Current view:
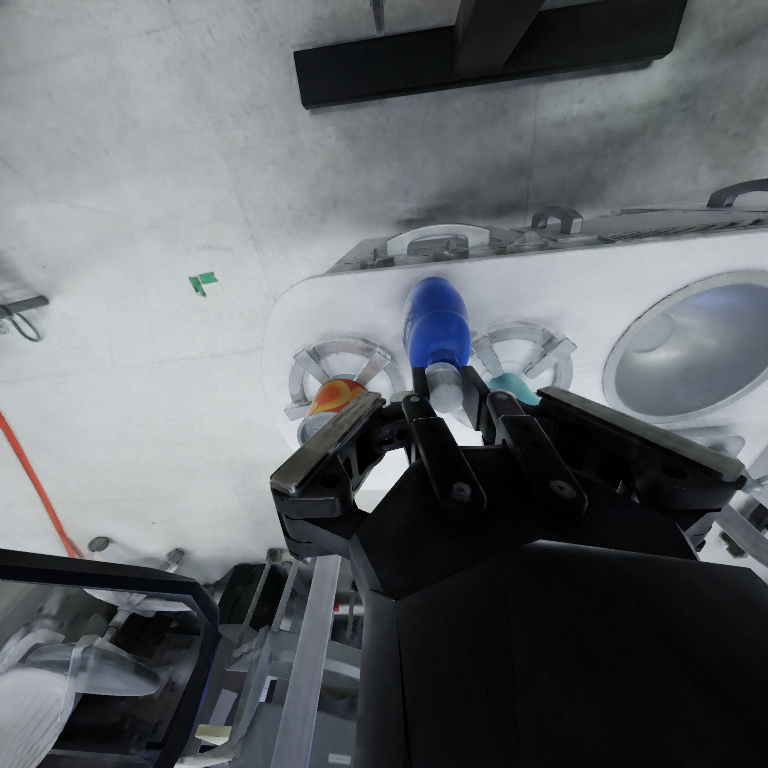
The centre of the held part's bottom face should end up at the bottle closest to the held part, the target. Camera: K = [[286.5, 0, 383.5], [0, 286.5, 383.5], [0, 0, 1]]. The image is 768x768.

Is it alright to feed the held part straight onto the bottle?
Not yet. Swing the held part's back end 3° to the left and 5° further from the camera, pivoting on its leading end. Shift the held part 4 mm to the right and 5 mm nearer to the camera. Then slide it straight on.

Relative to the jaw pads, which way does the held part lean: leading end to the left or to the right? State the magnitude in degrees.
right, 1°
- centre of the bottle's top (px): (444, 370)
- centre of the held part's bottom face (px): (440, 380)
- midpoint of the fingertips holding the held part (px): (441, 381)
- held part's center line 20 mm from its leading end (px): (445, 395)
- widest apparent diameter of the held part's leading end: 41 px
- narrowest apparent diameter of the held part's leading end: 35 px
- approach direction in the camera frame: [0.06, -0.53, 0.85]
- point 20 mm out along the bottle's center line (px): (448, 387)
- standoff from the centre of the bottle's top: 3 mm
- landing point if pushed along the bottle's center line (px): (439, 377)
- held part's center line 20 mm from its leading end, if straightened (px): (443, 398)
